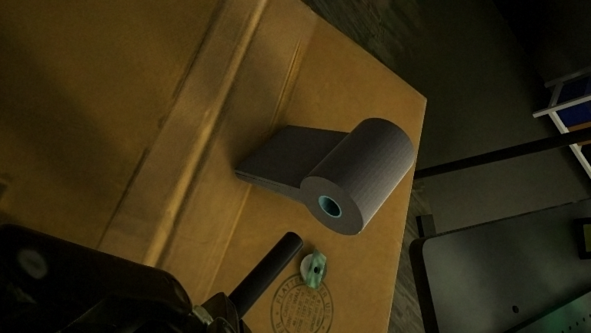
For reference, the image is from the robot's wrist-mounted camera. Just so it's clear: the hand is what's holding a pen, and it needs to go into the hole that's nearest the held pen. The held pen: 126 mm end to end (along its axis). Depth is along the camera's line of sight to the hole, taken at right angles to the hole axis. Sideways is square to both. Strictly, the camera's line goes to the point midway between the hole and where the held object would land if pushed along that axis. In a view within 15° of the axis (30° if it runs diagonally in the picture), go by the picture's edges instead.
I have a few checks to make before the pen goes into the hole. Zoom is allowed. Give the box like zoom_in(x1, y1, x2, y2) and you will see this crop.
zoom_in(200, 160, 360, 320)
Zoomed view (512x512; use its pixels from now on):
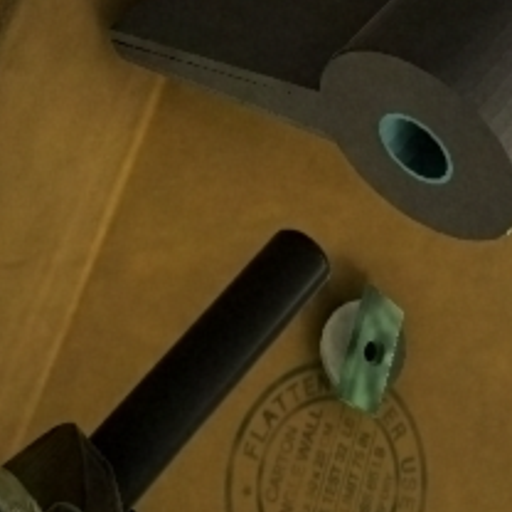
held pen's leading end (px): [308, 249]
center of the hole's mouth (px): [415, 149]
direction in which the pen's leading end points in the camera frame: [0.61, -0.58, 0.55]
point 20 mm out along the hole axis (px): [340, 233]
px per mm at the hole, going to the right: 6.3
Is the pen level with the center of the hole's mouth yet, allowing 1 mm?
no
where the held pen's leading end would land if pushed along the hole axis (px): [397, 149]
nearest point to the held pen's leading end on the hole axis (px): [325, 250]
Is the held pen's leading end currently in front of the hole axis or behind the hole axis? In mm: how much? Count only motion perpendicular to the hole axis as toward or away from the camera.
4 mm behind
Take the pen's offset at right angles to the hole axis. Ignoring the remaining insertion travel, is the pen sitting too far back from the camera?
Yes.
